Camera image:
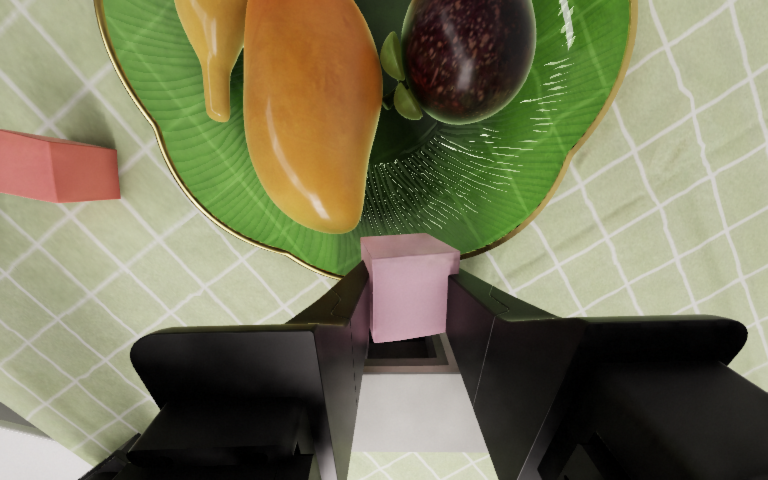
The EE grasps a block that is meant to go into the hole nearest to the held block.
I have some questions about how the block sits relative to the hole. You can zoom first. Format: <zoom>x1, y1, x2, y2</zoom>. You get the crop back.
<zoom>270, 170, 570, 470</zoom>
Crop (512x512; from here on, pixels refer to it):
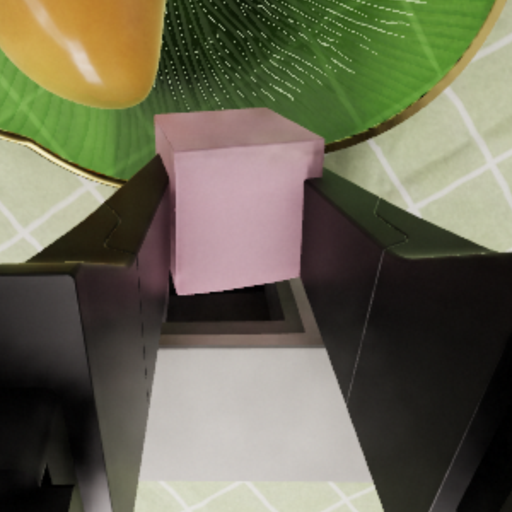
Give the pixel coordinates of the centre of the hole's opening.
(218, 278)
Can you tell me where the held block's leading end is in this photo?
(227, 247)
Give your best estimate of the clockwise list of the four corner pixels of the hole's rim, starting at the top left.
(167, 247), (265, 246), (285, 321), (154, 322)
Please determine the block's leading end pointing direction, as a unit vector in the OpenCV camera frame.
[0.02, 0.97, 0.24]
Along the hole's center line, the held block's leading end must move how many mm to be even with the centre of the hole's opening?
18 mm
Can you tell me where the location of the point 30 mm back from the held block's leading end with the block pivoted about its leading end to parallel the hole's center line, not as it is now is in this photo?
(226, 139)
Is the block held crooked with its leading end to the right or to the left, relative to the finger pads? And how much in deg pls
right, 1°
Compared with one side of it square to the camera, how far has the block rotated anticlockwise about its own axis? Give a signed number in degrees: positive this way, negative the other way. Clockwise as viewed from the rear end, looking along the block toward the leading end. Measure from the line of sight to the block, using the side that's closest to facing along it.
16
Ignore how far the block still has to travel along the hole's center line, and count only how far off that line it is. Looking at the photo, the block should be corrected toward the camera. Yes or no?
No
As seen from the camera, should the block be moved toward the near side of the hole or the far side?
far
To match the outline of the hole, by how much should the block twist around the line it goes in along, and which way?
Clockwise, 13°.
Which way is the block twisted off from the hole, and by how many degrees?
Counterclockwise, 13°
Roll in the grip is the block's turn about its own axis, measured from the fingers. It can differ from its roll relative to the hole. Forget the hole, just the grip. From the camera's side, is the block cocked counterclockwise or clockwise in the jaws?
counterclockwise
